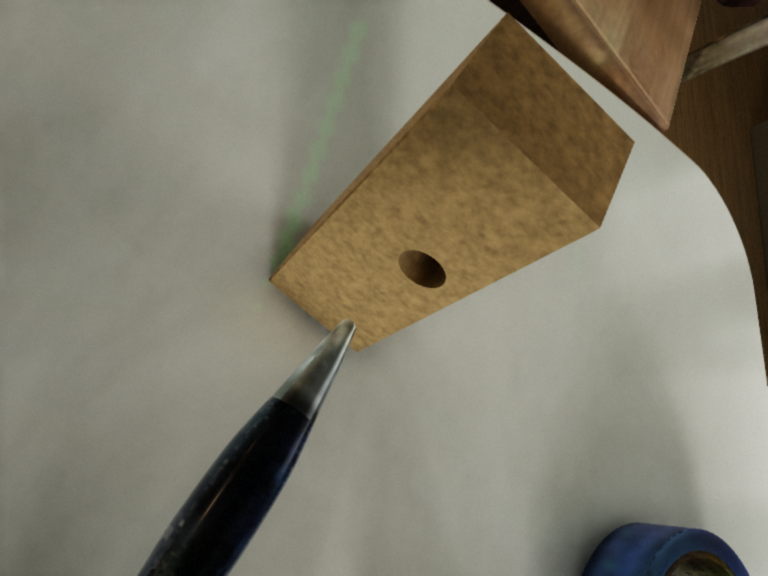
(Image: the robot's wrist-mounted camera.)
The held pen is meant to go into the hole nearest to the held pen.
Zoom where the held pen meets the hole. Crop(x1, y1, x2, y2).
crop(90, 100, 500, 510)
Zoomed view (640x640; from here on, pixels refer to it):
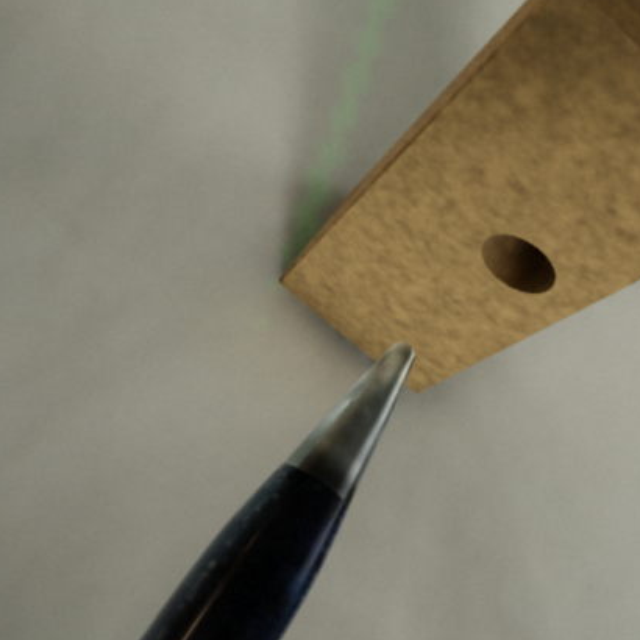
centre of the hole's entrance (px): (517,264)
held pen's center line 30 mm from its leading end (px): (251,580)
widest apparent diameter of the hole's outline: 82 px
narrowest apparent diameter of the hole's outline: 48 px
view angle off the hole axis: 54°
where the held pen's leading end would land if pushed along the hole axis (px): (512,189)
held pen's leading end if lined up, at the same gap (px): (423,417)
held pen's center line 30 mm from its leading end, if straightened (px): (253,576)

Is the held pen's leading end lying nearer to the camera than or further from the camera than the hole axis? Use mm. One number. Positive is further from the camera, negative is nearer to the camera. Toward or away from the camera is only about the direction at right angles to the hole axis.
-13.7

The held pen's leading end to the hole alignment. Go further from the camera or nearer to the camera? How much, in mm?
further, 13.7 mm

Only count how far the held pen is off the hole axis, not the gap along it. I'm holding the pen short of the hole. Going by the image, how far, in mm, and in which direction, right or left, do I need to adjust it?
6.2 mm, right

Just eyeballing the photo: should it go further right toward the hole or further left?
It should go further right.

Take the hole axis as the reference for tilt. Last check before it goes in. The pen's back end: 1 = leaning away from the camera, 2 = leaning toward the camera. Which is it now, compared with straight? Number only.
1
